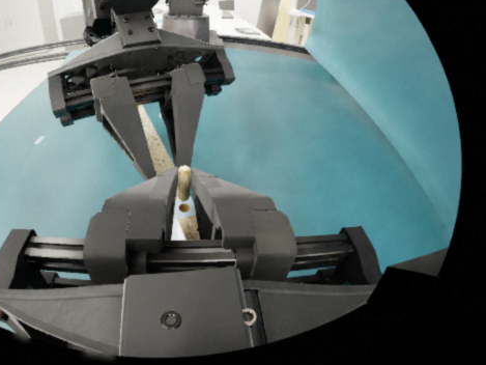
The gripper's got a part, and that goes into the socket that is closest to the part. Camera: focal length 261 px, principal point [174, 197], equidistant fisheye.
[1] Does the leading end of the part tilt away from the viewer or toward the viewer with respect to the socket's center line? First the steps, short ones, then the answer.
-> If it were straight, the part would be seen about 42° from end-on
It's seen about 49° from end-on
Its upper end leans 49 - 42 = 7° away from the viewer, so its leading end points toward the viewer
Answer: Toward
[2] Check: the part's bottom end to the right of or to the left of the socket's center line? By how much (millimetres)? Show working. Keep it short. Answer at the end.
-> Leading end at [183, 198], socket at [184, 207]
Gap along the axis ≈ 9.7 mm
Pushed straight in, it lands at [183, 207]
Its miss has a component of 0.8 px to the left
Scale that way ≈ 1.39 px/mm
Offset = 0.8 / 1.39 = 0.6 mm
Answer: Left, 0.6 mm
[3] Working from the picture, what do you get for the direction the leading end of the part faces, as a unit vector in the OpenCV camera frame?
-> [0.00, 0.76, 0.65]
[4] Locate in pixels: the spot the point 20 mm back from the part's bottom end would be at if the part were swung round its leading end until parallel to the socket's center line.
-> [184, 177]
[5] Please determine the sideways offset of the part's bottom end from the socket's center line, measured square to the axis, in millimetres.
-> 0.9 mm
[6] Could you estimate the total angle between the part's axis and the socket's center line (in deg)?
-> 7°
